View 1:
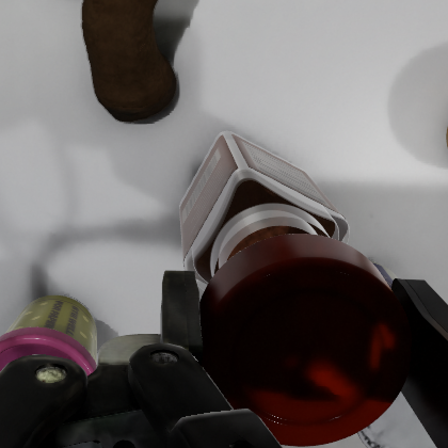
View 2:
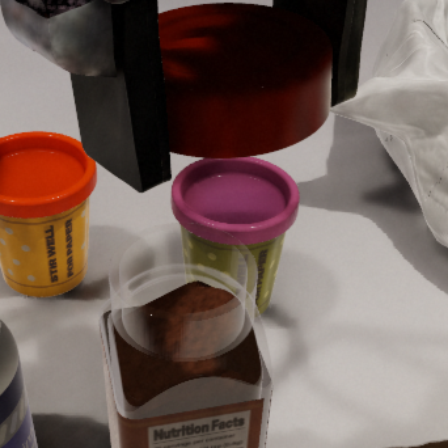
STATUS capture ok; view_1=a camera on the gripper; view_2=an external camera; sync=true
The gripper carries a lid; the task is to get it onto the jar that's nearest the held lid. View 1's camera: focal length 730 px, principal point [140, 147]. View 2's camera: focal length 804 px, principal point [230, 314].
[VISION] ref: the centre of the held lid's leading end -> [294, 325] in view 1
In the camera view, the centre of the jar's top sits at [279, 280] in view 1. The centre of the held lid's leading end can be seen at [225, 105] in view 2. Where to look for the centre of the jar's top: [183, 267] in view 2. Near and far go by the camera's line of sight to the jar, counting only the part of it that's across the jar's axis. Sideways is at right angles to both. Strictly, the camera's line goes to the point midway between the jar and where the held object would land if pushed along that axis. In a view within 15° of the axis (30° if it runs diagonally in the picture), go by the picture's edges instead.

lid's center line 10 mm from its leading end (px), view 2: [223, 59]
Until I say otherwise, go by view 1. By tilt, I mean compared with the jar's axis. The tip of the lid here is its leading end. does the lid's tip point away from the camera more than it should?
no
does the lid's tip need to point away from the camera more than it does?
yes
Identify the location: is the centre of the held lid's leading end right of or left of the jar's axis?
left
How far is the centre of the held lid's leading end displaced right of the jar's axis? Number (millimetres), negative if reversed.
-0.8
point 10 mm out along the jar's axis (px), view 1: [284, 293]
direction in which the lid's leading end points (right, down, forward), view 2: [0.02, 0.75, 0.66]
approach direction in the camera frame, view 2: [-0.05, 0.72, 0.69]
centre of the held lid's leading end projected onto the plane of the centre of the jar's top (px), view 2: [217, 277]
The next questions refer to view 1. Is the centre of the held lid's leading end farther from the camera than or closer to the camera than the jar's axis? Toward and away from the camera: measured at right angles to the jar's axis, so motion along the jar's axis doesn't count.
closer
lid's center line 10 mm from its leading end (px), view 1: [303, 348]
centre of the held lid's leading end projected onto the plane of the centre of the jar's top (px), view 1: [265, 253]
